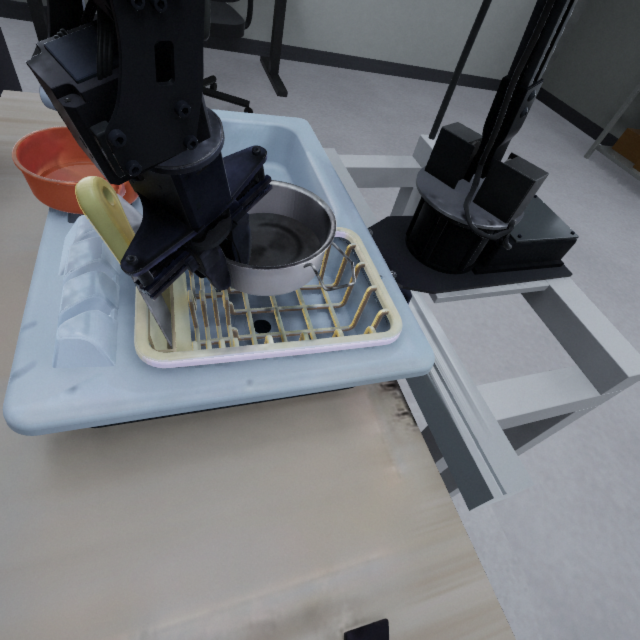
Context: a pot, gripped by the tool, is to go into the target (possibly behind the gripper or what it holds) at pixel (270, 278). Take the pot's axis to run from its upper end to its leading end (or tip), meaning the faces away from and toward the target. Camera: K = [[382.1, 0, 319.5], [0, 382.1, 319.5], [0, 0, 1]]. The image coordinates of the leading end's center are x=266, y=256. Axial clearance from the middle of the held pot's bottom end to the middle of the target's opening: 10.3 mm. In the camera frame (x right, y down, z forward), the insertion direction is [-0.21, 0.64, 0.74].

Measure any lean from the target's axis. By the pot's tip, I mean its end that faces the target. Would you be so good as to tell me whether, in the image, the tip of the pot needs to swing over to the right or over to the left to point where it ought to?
It needs to swing 6° over to the left.
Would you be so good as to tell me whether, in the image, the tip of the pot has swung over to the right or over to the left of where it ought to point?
It has swung 6° over to the right.
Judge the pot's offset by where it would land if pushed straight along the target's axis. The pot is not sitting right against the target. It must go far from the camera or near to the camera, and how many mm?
Near to the camera, by 12.5 mm.
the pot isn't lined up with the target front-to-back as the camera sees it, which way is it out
back, away from the camera
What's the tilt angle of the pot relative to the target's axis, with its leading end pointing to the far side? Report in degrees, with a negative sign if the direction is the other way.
3
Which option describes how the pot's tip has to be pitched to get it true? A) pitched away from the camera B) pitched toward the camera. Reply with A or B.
B
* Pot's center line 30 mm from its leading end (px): x=266, y=224
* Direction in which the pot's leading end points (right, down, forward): [-0.10, 0.61, 0.78]
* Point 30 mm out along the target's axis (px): x=275, y=248
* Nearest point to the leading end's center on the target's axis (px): x=272, y=268
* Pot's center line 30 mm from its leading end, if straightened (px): x=270, y=224
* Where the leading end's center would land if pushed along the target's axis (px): x=264, y=266
